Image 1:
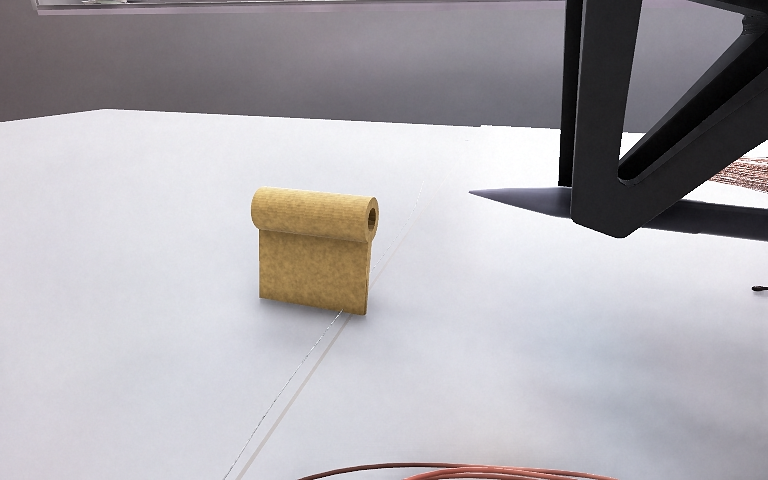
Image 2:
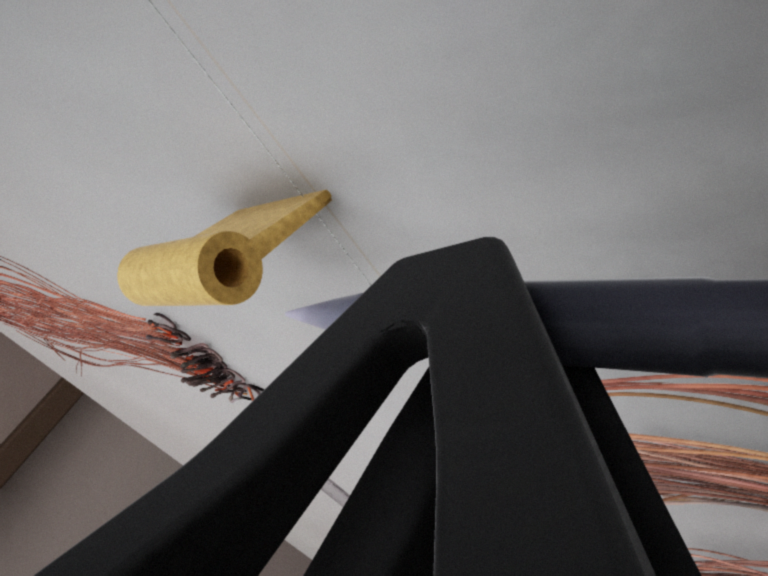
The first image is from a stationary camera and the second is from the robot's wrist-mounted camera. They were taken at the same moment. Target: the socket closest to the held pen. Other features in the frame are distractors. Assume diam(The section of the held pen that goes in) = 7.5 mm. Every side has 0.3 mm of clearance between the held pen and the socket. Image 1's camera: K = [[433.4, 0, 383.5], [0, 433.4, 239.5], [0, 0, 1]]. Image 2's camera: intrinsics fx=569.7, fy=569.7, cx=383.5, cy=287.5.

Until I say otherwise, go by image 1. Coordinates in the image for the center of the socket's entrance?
(371, 220)
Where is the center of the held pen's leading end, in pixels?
(468, 191)
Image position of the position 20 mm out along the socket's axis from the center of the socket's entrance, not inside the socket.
(430, 226)
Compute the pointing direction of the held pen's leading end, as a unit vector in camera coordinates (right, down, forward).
[-0.94, -0.15, 0.30]
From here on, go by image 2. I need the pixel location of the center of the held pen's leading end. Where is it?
(286, 314)
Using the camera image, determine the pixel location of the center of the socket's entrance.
(231, 267)
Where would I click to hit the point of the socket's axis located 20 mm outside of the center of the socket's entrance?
(288, 262)
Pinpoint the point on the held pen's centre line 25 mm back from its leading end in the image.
(407, 318)
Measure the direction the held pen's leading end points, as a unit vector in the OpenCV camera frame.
[-0.74, 0.01, 0.67]
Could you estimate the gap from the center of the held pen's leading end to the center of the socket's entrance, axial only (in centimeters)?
3.1
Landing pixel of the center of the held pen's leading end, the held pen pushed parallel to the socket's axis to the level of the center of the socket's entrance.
(193, 313)
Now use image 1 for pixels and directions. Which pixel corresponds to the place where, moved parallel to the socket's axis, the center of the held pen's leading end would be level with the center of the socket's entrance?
(371, 183)
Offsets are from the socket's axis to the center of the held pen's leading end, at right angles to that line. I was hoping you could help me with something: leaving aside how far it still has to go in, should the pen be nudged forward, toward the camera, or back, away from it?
back
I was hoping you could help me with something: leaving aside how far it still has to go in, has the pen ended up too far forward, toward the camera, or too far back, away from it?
forward
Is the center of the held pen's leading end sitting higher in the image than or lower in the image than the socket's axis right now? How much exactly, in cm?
1.2 cm higher
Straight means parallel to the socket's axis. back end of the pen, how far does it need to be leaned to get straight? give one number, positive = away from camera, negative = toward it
+2.3°
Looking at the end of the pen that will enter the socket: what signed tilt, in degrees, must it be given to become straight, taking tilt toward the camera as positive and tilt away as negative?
2.3°
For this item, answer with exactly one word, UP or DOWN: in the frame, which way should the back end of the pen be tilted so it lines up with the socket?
UP
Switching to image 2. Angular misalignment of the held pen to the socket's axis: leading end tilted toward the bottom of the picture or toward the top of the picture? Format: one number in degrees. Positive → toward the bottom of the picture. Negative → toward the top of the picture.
-1.3
